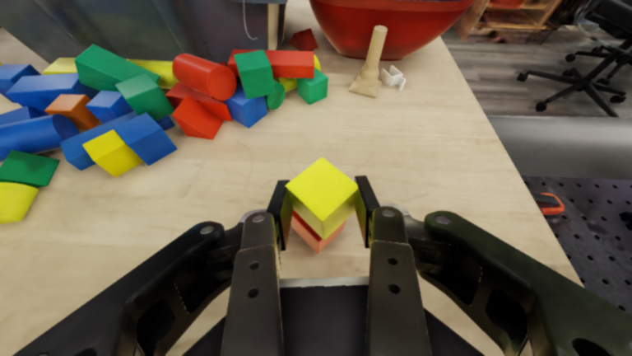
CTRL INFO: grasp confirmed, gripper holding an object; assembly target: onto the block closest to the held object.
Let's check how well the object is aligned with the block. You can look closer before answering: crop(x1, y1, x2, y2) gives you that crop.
crop(260, 130, 380, 250)
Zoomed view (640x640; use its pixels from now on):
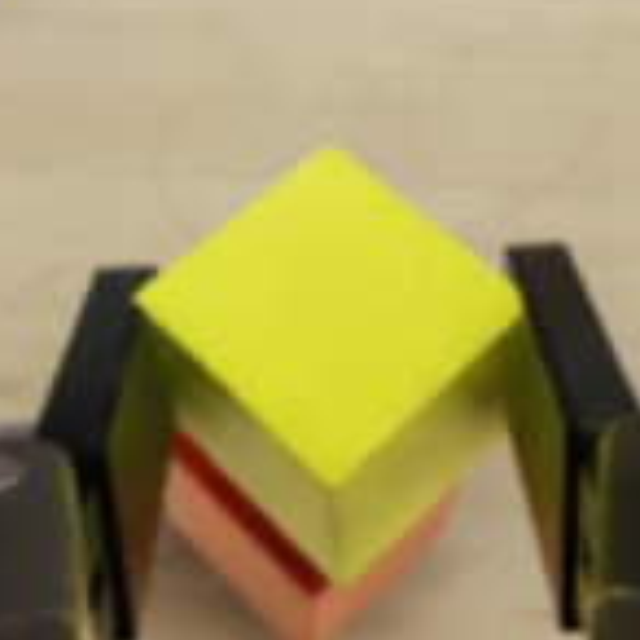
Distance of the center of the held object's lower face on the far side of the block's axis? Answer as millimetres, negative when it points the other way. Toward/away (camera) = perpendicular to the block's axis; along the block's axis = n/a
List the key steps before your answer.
Bottom at [340, 425], block at [313, 437]
Gap along the axis ≈ 8.1 mm
Pushed straight on, it lands at [337, 453]
Its miss has a component of 13.4 px to the near side
Scale that way ≈ 7.22 px/mm
Offset = 13.4 / 7.22 = 1.9 mm
Answer: -1.9
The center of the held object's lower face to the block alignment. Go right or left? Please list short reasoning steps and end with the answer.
Bottom at [340, 425], block at [313, 437]
Gap along the axis ≈ 8.1 mm
Pushed straight on, it lands at [337, 453]
Its miss has a component of 25.1 px right
Scale that way ≈ 7.82 px/mm
Offset = 25.1 / 7.82 = 3.2 mm
Answer: Left
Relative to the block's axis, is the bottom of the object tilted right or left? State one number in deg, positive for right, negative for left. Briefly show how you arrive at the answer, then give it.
Bottom at [340, 425]
20 mm back along its center line: [333, 343]
If it were straight, that would be at [349, 343]
The difference has a component of 16.2 px left
At about 9.28 px/mm, that's 16.2 / 9.28 = 1.7 mm
Its top leans asin(1.7 / 20) = 5° that way, so its bottom points right
Answer: 5
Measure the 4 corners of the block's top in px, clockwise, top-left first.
[149, 431], [313, 297], [477, 443], [313, 601]
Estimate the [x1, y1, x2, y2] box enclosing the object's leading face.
[172, 281, 512, 594]
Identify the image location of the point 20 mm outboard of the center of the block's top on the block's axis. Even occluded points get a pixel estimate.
[319, 361]
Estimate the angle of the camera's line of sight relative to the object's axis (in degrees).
26
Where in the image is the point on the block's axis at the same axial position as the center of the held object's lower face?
[315, 409]
